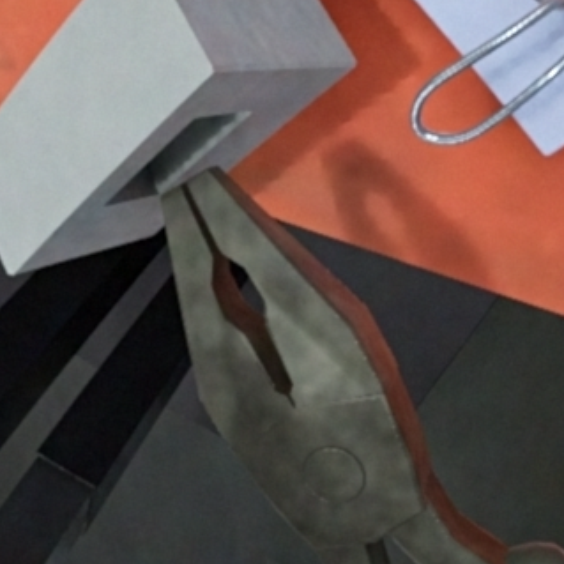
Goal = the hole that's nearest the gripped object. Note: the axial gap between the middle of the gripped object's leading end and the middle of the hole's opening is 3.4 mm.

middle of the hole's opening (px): [175, 159]
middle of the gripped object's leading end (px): [189, 180]
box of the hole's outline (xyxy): [101, 110, 254, 207]
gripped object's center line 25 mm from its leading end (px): [276, 342]
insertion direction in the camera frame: [-0.50, -0.86, 0.12]
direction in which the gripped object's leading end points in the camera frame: [-0.47, -0.88, -0.05]
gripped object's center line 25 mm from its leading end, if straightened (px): [279, 342]
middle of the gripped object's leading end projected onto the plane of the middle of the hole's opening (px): [177, 159]

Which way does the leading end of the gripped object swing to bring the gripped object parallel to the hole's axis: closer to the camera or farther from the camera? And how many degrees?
10 degrees farther

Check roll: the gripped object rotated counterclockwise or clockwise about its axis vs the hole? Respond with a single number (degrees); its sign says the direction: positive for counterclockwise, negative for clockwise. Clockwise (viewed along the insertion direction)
-17
